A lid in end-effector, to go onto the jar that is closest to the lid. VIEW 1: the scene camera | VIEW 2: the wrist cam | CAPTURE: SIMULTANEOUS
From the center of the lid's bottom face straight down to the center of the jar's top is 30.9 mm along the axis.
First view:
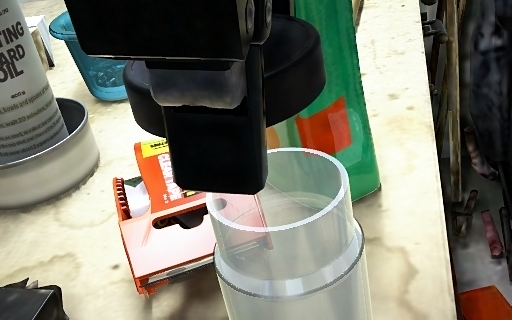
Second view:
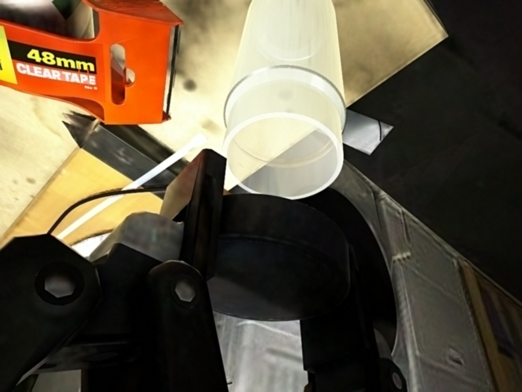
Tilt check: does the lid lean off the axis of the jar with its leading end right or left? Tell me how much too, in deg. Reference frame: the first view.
0.0°
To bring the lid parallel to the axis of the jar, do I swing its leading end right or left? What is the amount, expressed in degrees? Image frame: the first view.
0.0°
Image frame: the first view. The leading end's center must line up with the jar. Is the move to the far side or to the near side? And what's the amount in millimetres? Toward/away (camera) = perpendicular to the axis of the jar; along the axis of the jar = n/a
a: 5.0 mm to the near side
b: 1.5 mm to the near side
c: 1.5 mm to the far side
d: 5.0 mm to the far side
b
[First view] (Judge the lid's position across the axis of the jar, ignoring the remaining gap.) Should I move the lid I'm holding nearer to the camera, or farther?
I should move it nearer.
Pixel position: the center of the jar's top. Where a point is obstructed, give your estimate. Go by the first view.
[276, 185]
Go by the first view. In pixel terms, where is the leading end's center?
[229, 92]
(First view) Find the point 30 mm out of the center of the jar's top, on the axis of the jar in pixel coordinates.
[258, 91]
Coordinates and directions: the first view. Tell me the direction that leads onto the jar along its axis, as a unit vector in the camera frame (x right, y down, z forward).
[0.17, 0.84, 0.52]
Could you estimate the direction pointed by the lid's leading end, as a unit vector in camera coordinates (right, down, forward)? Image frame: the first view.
[0.18, 0.84, 0.51]
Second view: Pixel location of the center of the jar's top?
[281, 161]
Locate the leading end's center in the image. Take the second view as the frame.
[259, 248]
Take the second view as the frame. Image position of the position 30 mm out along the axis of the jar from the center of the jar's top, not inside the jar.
[276, 236]
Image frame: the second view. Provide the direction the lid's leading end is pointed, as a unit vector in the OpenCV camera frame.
[0.10, -0.76, 0.64]
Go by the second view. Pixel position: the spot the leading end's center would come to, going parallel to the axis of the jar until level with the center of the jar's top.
[267, 172]
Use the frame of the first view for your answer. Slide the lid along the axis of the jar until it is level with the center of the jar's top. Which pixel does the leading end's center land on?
[250, 188]
